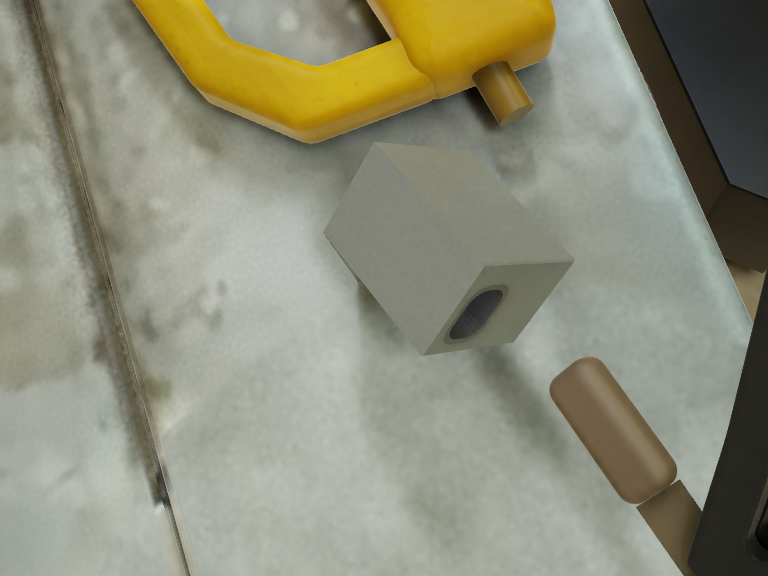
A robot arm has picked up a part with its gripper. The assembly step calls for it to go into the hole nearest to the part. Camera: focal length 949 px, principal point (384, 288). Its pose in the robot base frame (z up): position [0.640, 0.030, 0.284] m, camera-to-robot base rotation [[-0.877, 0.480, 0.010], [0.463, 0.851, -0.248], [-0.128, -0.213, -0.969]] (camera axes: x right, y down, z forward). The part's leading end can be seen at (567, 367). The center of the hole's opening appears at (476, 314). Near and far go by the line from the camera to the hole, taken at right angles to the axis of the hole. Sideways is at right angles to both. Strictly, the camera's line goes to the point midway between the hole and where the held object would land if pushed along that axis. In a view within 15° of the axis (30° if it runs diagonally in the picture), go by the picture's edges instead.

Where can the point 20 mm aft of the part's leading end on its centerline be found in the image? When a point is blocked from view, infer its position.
(620, 442)

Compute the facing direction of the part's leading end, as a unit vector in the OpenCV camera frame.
[-0.52, -0.80, 0.30]

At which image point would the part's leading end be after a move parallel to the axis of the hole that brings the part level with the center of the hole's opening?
(505, 297)

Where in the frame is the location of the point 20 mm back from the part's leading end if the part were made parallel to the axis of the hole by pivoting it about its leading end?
(627, 434)

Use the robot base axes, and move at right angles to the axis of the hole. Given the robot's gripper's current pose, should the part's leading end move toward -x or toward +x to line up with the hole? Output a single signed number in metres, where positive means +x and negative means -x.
0.008

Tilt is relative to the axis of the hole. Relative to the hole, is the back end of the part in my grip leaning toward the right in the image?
No

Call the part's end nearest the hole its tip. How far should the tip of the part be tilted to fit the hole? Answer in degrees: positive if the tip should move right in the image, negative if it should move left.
-6°

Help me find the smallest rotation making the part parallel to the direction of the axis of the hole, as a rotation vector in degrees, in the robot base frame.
[12, 1, 5]

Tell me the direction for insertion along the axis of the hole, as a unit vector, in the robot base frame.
[0.16, -0.95, -0.26]

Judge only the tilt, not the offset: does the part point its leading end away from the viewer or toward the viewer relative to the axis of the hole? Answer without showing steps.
Toward

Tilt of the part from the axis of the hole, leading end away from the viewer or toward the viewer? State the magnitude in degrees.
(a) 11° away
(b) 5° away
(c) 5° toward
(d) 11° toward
d

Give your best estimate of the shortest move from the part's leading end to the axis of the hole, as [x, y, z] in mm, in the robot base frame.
[8.2, 0.8, 2.3]

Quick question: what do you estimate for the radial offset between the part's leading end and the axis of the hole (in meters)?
0.009
